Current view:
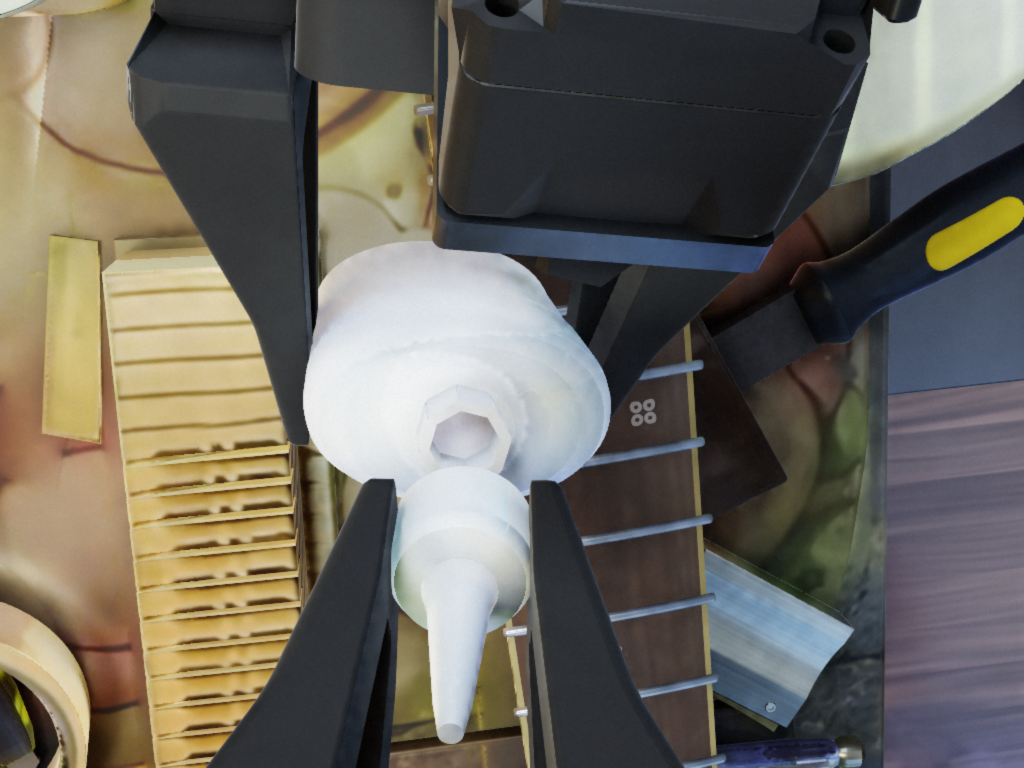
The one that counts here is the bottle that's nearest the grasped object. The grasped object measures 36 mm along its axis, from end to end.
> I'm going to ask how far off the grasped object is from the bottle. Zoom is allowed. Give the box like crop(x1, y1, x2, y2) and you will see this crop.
crop(270, 290, 710, 730)
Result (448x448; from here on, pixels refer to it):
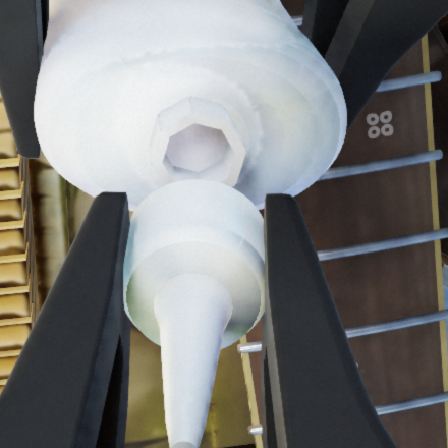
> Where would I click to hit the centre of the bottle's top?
(199, 157)
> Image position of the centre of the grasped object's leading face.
(197, 241)
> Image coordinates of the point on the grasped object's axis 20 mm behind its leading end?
(190, 347)
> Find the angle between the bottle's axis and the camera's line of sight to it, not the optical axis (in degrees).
19
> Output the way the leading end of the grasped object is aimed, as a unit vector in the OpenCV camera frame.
[0.00, -0.42, 0.91]
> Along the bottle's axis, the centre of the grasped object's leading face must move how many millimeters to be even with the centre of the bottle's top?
19.6 mm
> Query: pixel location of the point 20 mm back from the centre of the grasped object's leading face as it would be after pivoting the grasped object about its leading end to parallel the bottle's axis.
(213, 318)
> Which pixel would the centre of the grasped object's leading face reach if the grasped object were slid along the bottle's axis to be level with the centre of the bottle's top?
(185, 183)
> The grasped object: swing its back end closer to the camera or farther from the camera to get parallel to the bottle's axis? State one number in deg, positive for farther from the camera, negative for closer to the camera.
-8
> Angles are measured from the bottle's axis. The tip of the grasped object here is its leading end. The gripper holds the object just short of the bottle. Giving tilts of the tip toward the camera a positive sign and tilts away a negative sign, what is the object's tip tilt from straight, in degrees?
+8°
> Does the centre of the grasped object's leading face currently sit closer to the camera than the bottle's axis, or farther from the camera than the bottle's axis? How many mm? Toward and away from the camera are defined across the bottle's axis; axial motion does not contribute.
3.1 mm farther
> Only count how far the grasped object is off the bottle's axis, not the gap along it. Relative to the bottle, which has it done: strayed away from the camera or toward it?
away
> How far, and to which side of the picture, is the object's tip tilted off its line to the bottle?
8° to the right
